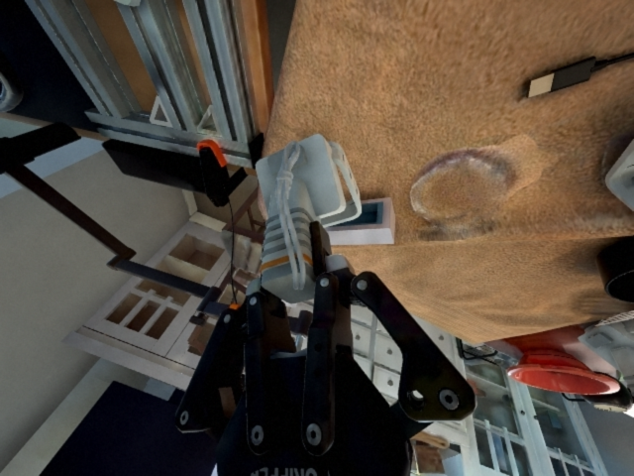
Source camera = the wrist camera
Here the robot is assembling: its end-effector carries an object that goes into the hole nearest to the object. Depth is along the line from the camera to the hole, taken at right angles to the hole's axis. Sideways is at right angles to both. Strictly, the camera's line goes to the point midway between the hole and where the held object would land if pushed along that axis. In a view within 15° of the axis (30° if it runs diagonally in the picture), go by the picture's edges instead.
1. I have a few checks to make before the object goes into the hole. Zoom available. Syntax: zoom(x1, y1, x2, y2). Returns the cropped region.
zoom(250, 100, 440, 290)
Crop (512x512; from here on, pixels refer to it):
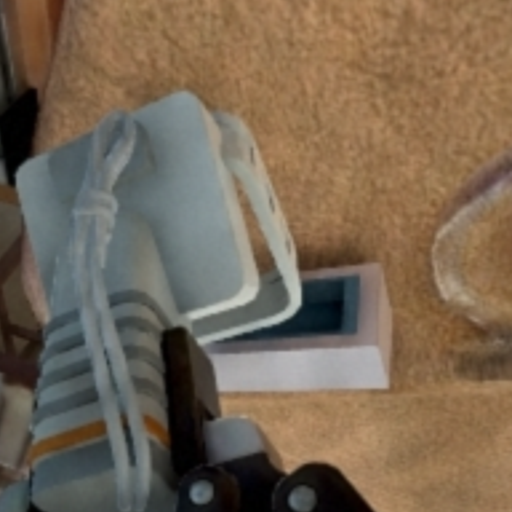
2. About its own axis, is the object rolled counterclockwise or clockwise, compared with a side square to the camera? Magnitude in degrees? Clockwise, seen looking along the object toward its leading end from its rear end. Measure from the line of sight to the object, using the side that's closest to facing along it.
Clockwise, 21°
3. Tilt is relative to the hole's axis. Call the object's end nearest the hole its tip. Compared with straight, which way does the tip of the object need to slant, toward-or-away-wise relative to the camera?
Away from the camera
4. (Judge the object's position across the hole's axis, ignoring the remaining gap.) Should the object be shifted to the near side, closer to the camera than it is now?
No
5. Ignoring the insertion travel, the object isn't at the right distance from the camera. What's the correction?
Move it farther from the camera.
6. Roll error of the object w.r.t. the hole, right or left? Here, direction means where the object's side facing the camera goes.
Right
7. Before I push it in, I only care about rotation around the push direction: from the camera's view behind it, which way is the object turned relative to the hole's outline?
Counterclockwise
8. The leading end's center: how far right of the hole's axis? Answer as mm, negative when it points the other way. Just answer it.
-16.6
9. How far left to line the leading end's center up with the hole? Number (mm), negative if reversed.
-16.6
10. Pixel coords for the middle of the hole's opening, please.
[257, 311]
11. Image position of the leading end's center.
[216, 318]
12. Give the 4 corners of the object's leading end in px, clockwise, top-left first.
[151, 316], [285, 274], [291, 320], [148, 360]
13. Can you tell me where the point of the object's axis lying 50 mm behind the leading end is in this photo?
[162, 227]
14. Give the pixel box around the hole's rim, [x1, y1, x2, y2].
[177, 279, 345, 341]
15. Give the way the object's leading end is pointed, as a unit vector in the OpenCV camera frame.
[0.42, 0.56, 0.71]
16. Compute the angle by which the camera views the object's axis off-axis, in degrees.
47°
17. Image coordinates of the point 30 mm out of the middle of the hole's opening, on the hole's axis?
[236, 271]
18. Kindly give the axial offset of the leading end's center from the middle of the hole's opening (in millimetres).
26.1 mm
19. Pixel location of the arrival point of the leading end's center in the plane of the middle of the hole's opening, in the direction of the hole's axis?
[237, 349]
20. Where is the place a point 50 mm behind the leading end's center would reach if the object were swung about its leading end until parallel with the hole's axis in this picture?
[164, 238]
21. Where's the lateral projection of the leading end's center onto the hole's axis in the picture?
[239, 277]
